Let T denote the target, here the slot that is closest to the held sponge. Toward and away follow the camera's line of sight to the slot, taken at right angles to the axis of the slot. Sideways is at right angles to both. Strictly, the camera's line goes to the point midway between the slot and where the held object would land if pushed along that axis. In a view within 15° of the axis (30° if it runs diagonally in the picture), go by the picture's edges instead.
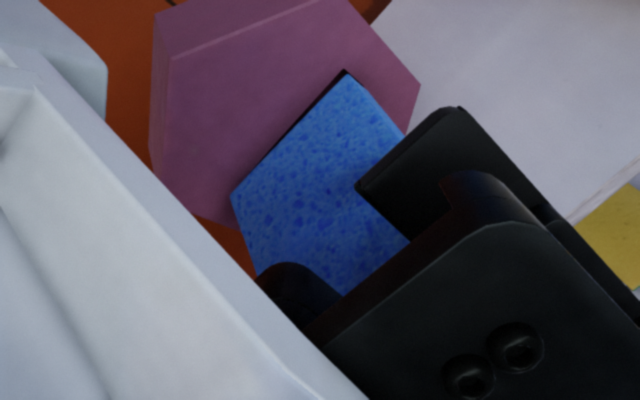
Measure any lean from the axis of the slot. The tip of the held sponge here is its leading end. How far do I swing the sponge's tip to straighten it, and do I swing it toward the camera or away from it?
2°, away from the camera
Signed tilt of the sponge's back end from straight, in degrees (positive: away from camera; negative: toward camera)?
+2°
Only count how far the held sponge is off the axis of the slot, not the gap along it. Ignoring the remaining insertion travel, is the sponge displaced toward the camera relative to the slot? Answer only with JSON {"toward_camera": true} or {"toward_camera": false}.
{"toward_camera": true}
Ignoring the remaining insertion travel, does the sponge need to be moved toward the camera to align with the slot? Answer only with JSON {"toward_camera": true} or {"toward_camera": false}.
{"toward_camera": false}
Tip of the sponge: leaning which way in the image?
Right
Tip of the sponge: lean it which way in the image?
Left
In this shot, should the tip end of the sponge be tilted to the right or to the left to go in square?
It should be tilted to the left.
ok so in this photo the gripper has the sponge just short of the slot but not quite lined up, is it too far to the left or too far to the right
too far to the left
